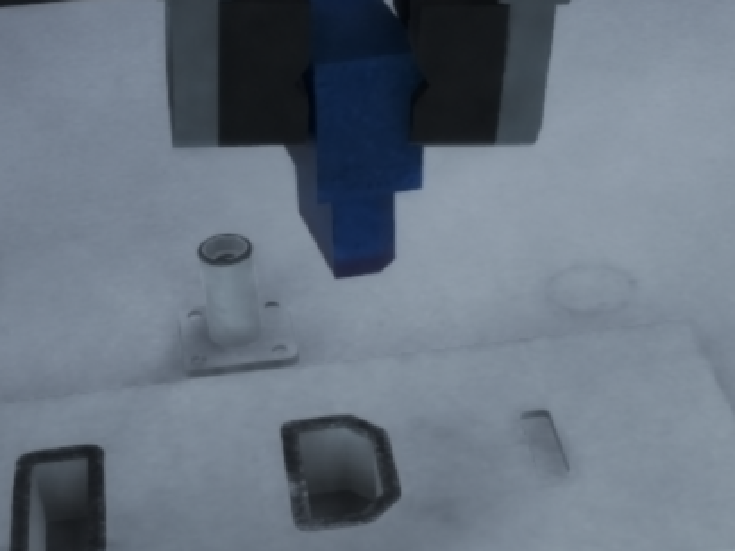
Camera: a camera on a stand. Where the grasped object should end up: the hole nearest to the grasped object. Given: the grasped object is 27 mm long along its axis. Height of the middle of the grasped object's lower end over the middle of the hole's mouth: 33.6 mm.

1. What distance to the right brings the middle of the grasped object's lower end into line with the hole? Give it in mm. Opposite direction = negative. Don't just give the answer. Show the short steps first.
Bottom at [348, 240], hole at [340, 469]
Gap along the axis ≈ 33.6 mm
Pushed straight in, it lands at [365, 455]
Its miss has a component of 25.5 px to the right
Scale that way ≈ 7.51 px/mm
Offset = 25.5 / 7.51 = 3.4 mm
=> -3.4
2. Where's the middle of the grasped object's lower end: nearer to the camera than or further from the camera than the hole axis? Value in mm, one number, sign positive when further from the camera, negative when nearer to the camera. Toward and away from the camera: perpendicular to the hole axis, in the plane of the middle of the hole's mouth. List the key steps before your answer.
Bottom at [348, 240], hole at [340, 469]
Gap along the axis ≈ 33.6 mm
Pushed straight in, it lands at [365, 455]
Its miss has a component of 11.4 px further from the camera
Scale that way ≈ 4.72 px/mm
Offset = 11.4 / 4.72 = 2.4 mm
=> 2.4
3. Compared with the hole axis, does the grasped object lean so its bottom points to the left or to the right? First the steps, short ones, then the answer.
Bottom at [348, 240]
20 mm back along its center line: [341, 85]
If it were straight, that would be at [336, 88]
The difference has a component of 4.7 px to the right
At about 8.82 px/mm, that's 4.7 / 8.82 = 0.5 mm
Its upper end leans asin(0.5 / 20) = 1° that way, so its bottom points to the left
=> Left
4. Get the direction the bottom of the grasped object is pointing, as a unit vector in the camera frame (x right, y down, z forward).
[0.01, 0.80, 0.60]
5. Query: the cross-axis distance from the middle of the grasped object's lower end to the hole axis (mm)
4.2 mm
